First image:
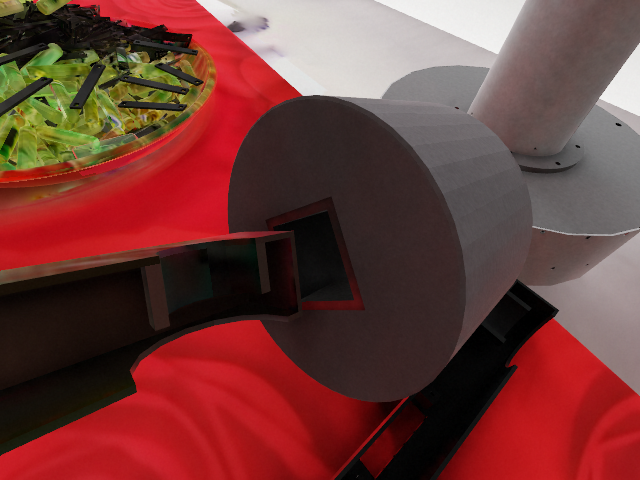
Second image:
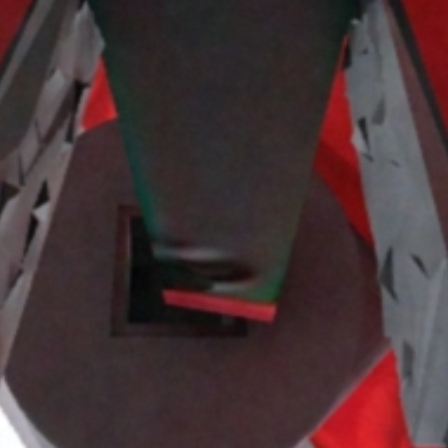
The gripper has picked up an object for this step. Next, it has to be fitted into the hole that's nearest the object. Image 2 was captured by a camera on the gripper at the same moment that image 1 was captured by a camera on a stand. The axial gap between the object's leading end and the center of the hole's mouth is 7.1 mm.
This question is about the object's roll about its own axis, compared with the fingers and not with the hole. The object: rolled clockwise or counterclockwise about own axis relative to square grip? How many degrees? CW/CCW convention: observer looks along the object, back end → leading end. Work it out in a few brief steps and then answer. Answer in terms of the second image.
Across its leading end, its midline runs from (176, 249) to (278, 266)
Square in the fingers, that would run from (175, 255) to (278, 259)
So it's rolled about 7° clockwise
Final answer: 7 degrees clockwise
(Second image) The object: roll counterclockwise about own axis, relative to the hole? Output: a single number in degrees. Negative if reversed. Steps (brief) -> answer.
Across its leading end, its midline runs from (176, 249) to (278, 266)
Matched to the hole, that would run from (175, 258) to (278, 256)
So it's rolled about 10° clockwise
Final answer: -10
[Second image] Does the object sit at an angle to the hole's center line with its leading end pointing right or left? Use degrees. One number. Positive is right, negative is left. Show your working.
Leading end at (227, 257)
50 mm back along its center line: (228, 180)
If it were straight, that would be at (249, 155)
The difference has a component of 17.5 px left
At about 5.6 px/mm, that's 17.5 / 5.6 = 3.1 mm
Its back end leans asin(3.1 / 50) = 4° that way, so its leading end points right
Final answer: 4
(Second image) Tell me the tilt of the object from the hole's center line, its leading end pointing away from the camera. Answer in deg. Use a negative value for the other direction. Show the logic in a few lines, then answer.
Leading end at (227, 257)
50 mm back along its center line: (228, 180)
If it were straight, that would be at (249, 155)
The difference has a component of 27.4 px towards the camera
At about 5.13 px/mm, that's 27.4 / 5.13 = 5.3 mm
Its back end leans asin(5.3 / 50) = 6° that way, so its leading end points away from the camera
Final answer: 6
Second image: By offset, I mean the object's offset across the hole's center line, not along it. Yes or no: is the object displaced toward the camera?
No
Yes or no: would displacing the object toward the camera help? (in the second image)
Yes
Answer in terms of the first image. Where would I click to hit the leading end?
(270, 270)
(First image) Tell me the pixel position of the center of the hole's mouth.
(310, 260)
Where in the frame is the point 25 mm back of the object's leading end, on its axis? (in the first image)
(191, 293)
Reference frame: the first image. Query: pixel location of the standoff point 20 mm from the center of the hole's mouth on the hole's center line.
(253, 284)
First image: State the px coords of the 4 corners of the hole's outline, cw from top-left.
(272, 226), (327, 209), (354, 300), (296, 301)
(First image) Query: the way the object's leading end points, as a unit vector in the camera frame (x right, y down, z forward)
[0.66, -0.15, 0.74]
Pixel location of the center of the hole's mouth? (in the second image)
(179, 267)
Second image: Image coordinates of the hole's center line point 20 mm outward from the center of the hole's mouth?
(183, 234)
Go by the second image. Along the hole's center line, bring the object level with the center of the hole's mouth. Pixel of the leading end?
(224, 268)
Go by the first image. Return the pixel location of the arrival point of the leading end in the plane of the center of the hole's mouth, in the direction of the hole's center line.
(288, 263)
